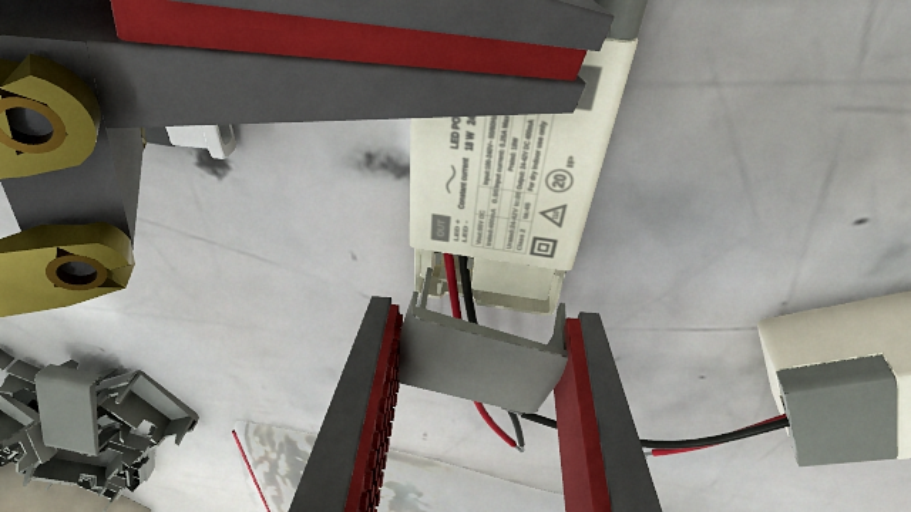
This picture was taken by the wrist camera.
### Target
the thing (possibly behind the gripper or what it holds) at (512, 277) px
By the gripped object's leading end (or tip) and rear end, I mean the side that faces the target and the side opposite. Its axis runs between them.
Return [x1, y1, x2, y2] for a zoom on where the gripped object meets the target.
[390, 190, 650, 450]
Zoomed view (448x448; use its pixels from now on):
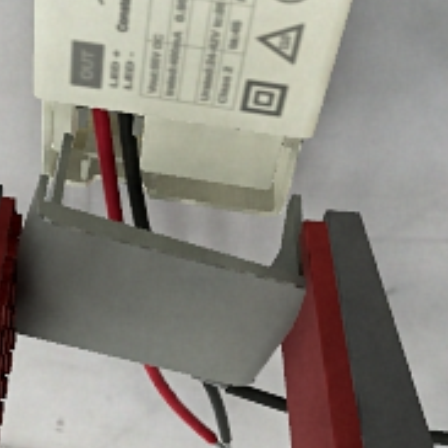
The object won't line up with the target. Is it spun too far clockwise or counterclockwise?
It's spun 12.3° too far clockwise.
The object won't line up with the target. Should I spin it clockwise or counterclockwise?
Spin it 12.3° counterclockwise.
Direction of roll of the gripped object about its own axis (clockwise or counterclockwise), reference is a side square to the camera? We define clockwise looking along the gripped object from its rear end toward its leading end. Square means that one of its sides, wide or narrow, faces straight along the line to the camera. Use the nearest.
clockwise
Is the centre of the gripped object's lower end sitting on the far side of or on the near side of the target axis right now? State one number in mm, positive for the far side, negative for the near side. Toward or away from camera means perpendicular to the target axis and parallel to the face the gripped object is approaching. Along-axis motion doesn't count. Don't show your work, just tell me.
10.6
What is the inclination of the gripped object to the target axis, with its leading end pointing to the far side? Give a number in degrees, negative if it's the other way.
-0.1
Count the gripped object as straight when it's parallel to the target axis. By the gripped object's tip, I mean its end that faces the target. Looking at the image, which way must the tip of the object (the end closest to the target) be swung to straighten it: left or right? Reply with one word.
right
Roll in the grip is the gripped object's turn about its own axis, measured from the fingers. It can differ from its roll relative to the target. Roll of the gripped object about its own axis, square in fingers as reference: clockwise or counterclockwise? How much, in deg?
clockwise, 13.4°
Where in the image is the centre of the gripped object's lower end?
(161, 213)
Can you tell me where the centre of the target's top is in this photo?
(210, 151)
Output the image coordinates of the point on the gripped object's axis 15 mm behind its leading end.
(157, 294)
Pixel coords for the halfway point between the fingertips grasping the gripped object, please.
(156, 263)
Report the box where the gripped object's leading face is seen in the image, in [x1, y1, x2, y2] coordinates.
[31, 132, 301, 285]
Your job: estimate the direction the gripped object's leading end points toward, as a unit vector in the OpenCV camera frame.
[0.08, -0.65, 0.76]
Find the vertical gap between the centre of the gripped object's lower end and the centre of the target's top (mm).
3.6 mm
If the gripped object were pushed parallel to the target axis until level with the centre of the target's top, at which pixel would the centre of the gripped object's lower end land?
(163, 196)
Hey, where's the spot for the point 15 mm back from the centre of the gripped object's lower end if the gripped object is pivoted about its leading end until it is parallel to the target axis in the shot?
(149, 293)
